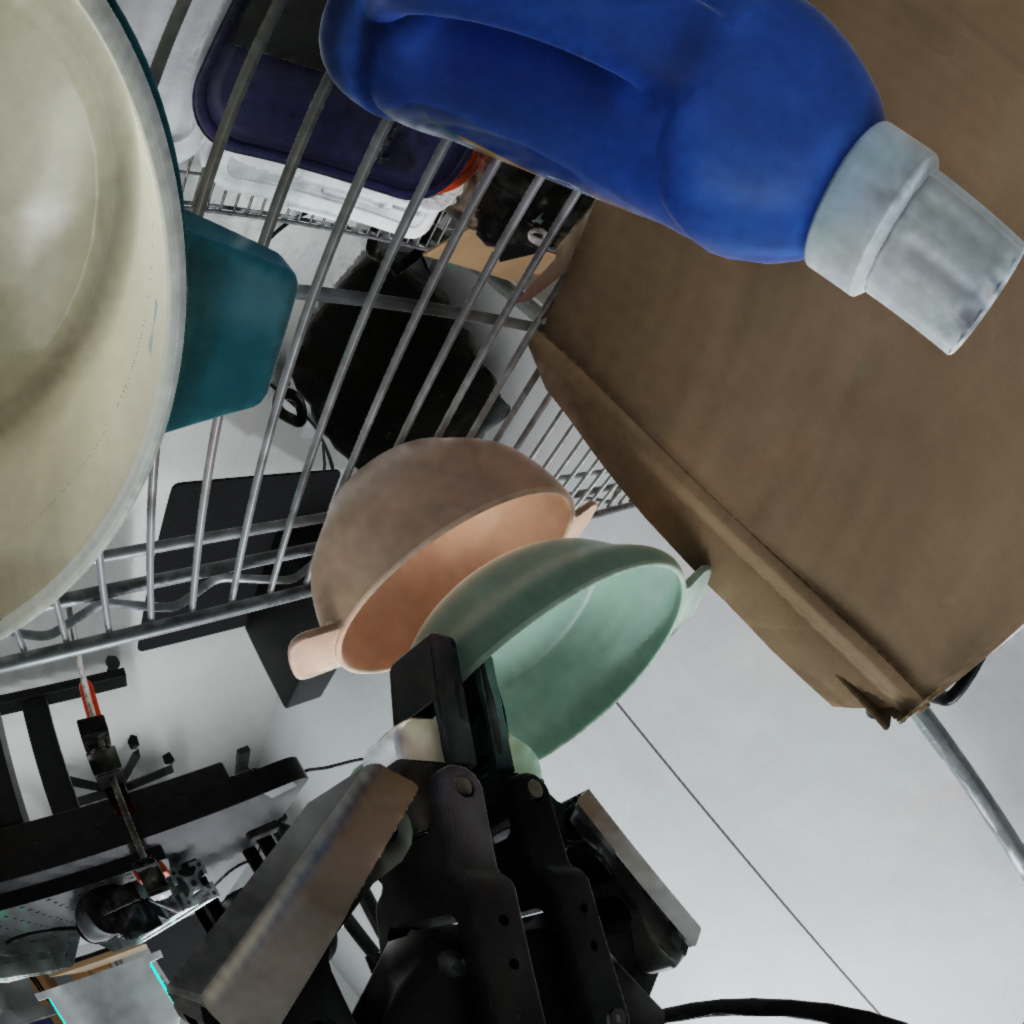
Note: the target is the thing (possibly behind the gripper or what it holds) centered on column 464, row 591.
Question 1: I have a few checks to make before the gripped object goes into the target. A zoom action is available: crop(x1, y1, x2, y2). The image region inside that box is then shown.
crop(210, 220, 690, 700)
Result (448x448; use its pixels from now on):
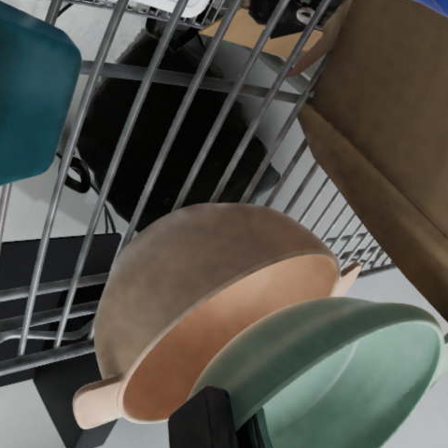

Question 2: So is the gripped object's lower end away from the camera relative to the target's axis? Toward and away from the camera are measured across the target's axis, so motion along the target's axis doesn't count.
no

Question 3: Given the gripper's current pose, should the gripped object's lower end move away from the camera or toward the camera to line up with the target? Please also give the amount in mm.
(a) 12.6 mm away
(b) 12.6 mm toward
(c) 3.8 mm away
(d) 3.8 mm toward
a

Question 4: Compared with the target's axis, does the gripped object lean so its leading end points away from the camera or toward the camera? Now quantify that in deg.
away, 16°

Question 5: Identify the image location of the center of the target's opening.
(237, 346)

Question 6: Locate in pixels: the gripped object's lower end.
(272, 374)

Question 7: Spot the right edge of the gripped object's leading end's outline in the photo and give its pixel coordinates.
(348, 316)

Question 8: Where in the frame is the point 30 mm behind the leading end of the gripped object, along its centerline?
(315, 427)

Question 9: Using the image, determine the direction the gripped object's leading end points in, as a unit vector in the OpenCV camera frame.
[-0.55, -0.57, 0.61]

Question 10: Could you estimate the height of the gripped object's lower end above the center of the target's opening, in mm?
23.3 mm

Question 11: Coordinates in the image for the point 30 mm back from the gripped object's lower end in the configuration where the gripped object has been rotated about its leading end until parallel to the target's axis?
(317, 432)

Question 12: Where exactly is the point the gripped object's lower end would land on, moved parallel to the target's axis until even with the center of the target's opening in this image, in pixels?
(240, 332)
